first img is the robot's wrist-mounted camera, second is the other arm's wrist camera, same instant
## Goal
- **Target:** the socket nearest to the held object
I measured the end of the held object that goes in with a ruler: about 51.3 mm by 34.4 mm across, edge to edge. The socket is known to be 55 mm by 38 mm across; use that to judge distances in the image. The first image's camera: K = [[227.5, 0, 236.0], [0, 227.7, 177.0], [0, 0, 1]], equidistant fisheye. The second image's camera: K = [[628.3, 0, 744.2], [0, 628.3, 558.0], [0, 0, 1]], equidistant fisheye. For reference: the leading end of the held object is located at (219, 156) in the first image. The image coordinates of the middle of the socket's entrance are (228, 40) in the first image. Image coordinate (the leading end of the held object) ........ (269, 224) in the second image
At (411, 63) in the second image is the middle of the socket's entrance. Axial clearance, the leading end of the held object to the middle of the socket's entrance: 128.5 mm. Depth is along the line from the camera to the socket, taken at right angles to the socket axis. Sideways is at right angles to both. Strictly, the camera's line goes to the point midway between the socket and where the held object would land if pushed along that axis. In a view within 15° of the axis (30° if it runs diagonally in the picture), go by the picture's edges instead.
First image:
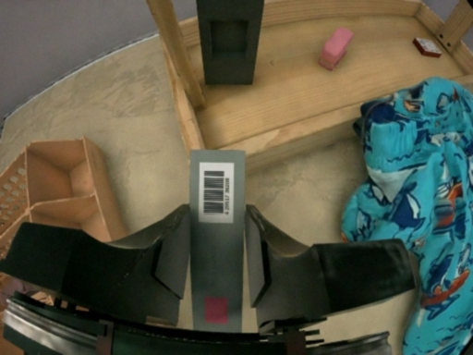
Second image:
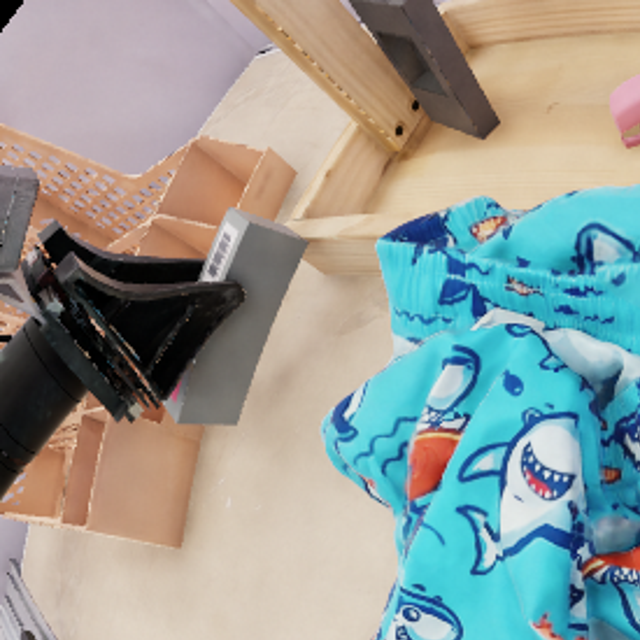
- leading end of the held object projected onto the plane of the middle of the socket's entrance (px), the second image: (408, 64)
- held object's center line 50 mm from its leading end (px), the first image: (217, 225)
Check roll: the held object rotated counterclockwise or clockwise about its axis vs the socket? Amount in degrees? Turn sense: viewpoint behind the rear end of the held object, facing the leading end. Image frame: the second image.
0°
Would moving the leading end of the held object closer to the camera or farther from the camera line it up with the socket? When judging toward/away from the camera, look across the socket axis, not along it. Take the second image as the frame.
closer
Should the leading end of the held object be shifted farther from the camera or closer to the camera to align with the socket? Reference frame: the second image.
closer
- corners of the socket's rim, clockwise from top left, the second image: (376, 32), (410, 39), (446, 95), (412, 85)
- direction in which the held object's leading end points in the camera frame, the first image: [0.02, -1.00, 0.07]
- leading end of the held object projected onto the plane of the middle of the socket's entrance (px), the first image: (223, 42)
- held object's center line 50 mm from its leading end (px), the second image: (234, 299)
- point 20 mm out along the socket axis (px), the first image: (228, 53)
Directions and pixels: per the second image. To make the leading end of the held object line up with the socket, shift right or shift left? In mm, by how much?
right, 2 mm
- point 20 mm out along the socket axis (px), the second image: (389, 86)
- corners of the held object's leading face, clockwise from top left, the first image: (190, 148), (245, 150), (241, 161), (200, 160)
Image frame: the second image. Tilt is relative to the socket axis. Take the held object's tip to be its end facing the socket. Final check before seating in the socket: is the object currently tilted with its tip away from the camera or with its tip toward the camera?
It is tilted with its tip 9° toward the camera.
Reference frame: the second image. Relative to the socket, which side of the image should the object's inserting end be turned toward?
Right
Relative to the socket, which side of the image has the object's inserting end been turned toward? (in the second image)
Left
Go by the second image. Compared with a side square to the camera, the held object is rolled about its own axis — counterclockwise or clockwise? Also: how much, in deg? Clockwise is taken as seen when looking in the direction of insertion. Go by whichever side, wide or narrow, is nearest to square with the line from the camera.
clockwise, 33°
